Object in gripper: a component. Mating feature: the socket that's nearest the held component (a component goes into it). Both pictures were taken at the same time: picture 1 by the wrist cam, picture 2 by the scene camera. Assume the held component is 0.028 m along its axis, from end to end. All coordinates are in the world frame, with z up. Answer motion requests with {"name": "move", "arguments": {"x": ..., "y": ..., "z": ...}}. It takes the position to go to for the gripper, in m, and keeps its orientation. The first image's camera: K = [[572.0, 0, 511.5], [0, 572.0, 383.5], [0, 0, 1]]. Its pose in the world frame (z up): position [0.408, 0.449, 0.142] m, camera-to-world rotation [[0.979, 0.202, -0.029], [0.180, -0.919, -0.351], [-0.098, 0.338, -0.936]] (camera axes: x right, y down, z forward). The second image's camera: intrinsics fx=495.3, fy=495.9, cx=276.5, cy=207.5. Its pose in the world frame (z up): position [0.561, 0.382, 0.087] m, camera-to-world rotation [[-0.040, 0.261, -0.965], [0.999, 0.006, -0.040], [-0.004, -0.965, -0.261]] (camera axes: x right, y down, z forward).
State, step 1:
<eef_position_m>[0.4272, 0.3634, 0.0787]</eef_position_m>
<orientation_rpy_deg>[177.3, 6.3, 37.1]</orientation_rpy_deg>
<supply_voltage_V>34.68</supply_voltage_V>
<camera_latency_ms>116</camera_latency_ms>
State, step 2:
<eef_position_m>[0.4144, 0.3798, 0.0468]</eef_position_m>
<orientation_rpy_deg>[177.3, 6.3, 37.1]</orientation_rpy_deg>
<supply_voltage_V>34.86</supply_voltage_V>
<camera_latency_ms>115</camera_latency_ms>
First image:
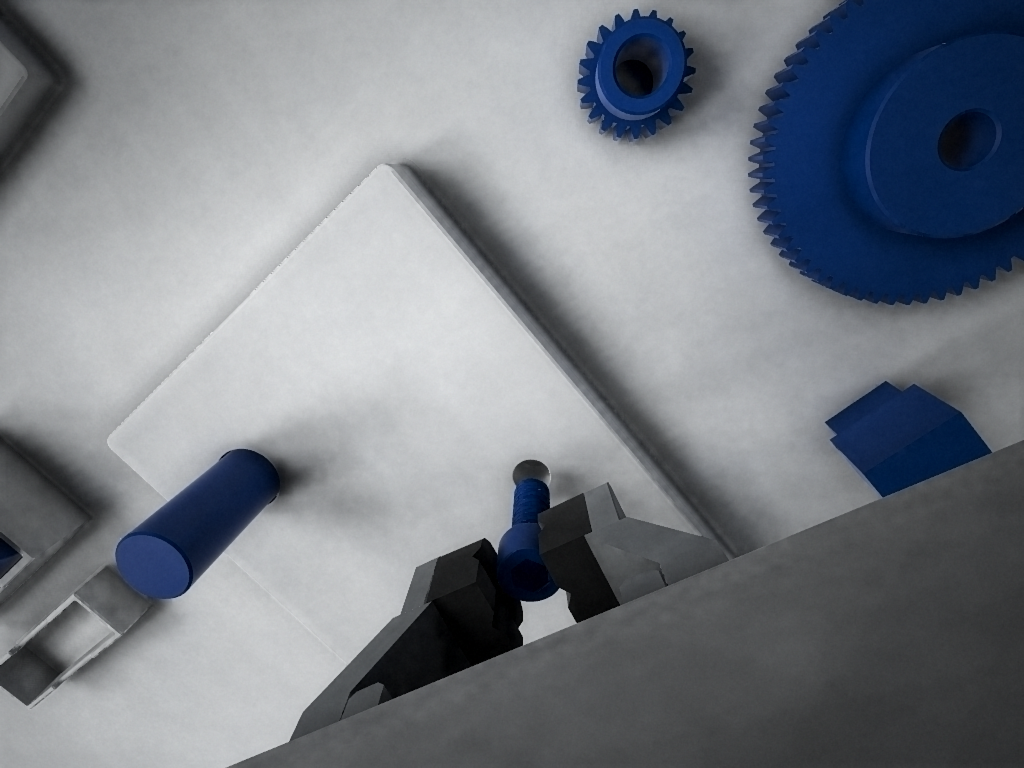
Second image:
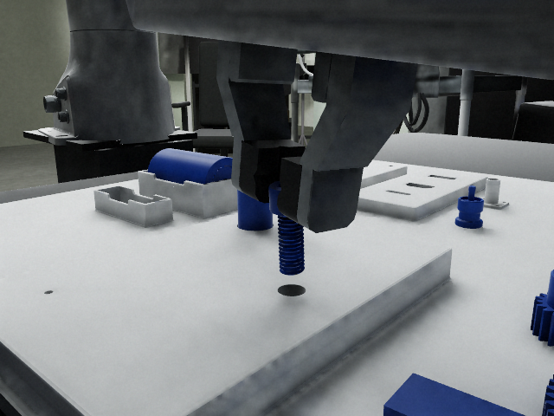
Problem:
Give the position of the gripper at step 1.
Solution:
[0.4272, 0.3634, 0.0787]
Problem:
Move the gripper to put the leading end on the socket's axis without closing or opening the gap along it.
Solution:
{"name": "move", "arguments": {"x": 0.4139, "y": 0.3797, "z": 0.0468}}
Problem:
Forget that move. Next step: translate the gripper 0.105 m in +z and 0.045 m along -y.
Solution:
{"name": "move", "arguments": {"x": 0.4144, "y": 0.3348, "z": 0.1518}}
